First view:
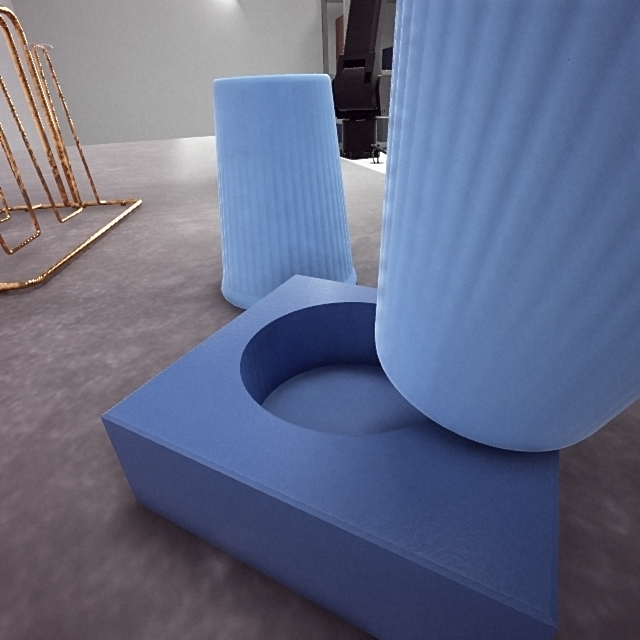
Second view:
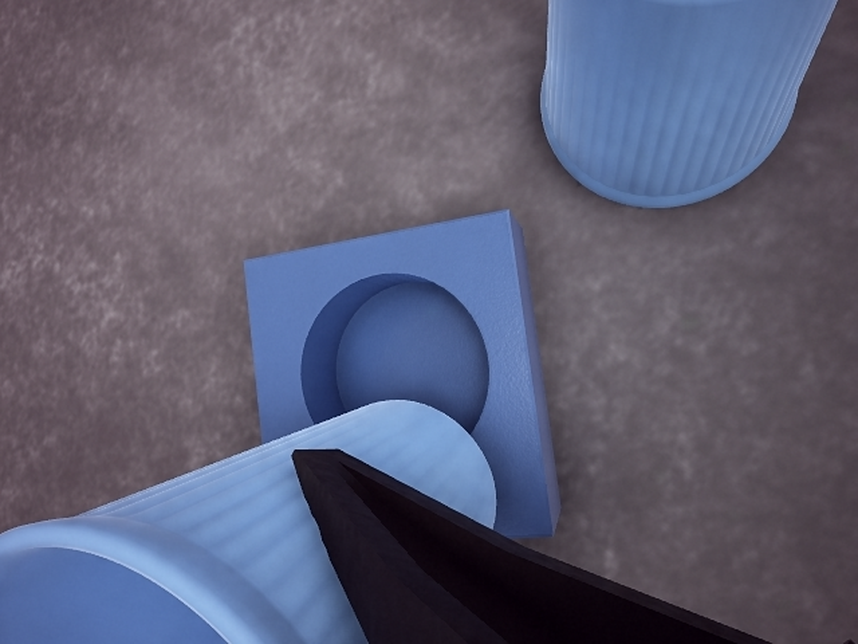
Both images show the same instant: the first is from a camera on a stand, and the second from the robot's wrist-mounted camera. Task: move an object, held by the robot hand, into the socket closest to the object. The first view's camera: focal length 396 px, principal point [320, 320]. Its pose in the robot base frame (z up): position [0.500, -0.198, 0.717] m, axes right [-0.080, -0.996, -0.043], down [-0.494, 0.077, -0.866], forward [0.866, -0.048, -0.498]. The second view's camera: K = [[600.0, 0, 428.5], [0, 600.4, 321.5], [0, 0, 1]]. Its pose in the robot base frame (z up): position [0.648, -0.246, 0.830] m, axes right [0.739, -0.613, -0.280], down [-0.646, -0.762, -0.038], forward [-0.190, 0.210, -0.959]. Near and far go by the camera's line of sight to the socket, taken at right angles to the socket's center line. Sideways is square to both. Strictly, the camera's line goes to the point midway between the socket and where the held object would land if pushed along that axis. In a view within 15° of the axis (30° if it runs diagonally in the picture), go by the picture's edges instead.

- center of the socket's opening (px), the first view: [350, 352]
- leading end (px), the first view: [483, 355]
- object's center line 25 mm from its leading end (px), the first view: [523, 271]
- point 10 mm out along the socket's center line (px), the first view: [350, 322]
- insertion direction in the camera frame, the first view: [0.04, 0.87, 0.50]
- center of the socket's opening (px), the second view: [390, 372]
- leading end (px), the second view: [408, 486]
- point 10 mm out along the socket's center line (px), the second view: [379, 374]
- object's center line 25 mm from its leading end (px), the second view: [371, 526]
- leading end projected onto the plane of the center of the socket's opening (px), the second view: [415, 482]
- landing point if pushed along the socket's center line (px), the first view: [479, 375]
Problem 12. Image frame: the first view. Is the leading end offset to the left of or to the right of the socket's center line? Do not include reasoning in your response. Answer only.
right
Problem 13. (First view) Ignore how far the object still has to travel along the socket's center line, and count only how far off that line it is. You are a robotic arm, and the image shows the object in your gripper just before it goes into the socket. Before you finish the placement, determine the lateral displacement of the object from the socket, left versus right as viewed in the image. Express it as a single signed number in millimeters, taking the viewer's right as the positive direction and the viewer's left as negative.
+34.3 mm
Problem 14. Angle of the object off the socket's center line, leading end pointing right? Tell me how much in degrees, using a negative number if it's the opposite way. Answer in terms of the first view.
-9
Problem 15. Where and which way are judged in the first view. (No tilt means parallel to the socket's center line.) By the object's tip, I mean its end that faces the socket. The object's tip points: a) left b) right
a
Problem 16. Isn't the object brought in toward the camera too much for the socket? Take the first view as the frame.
Yes
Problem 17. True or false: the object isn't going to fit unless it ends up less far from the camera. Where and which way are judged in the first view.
False
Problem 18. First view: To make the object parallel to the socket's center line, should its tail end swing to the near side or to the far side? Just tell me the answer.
far side
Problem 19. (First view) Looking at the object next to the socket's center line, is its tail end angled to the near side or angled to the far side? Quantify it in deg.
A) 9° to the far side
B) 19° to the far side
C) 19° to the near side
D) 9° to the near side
D
